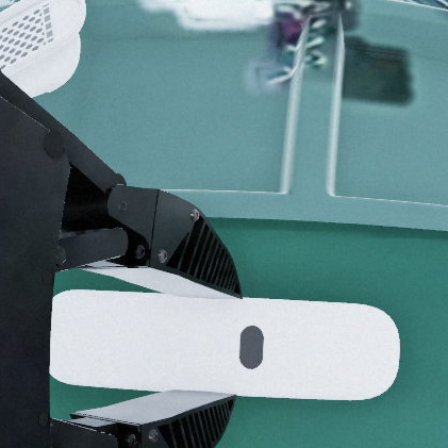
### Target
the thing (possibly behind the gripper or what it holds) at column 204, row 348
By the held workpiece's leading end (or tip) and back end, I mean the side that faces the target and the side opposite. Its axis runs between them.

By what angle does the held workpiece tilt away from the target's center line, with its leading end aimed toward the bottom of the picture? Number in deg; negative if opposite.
1

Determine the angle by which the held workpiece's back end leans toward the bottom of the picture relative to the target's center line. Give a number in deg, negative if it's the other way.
-1

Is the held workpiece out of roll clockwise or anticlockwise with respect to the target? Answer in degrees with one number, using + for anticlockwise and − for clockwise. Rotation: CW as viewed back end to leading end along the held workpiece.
0

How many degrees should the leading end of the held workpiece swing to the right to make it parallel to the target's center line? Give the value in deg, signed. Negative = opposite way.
-1

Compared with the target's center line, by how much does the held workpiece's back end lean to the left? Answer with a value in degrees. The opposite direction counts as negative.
1

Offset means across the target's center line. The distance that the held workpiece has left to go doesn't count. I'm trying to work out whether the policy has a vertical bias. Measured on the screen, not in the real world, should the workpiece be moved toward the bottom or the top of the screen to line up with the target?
Bottom

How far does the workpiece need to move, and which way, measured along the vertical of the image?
2 mm toward the bottom

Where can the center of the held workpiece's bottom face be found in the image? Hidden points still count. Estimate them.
[208, 344]

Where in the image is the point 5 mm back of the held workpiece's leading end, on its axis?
[206, 344]

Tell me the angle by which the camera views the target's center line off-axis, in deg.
10°

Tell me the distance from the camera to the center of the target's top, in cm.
20.0 cm

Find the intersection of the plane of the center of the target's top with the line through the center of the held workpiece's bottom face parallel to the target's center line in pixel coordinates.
[209, 344]

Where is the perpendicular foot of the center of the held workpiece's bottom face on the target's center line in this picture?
[203, 349]

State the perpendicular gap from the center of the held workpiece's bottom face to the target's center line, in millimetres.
3 mm
